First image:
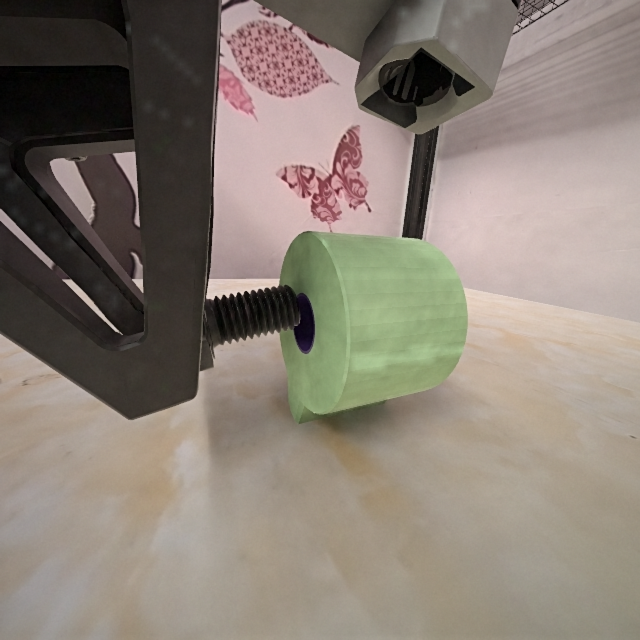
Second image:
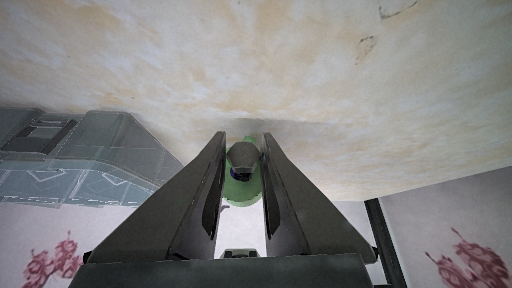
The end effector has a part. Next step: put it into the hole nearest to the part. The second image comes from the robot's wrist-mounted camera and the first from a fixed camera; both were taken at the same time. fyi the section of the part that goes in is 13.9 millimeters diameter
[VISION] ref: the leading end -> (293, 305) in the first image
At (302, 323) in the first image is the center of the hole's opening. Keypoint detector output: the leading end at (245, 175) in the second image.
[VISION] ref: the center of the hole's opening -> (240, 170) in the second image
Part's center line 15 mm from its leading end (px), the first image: (243, 315)
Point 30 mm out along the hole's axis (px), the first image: (190, 332)
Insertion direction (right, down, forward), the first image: [0.91, -0.07, 0.42]
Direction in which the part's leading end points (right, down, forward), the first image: [0.91, -0.20, 0.36]
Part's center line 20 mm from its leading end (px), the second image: (244, 163)
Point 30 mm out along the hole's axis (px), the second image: (237, 156)
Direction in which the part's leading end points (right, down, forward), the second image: [-0.04, 0.60, 0.80]
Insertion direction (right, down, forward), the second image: [-0.01, 0.48, 0.88]
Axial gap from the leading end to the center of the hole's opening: 1 mm
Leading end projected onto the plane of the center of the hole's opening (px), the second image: (245, 175)
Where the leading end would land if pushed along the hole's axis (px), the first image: (297, 305)
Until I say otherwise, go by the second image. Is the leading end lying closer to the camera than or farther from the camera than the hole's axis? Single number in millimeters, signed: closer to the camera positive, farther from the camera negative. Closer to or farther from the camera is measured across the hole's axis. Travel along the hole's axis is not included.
+5
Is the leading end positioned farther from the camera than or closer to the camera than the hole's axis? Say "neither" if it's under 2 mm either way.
Closer
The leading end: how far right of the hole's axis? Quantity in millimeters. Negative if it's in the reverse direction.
+3
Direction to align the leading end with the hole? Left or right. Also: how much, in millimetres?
3 mm left
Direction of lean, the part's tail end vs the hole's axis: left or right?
Right
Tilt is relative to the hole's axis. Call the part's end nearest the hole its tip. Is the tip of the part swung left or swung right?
It's swung left.
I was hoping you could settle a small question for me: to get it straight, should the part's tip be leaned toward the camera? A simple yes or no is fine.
No
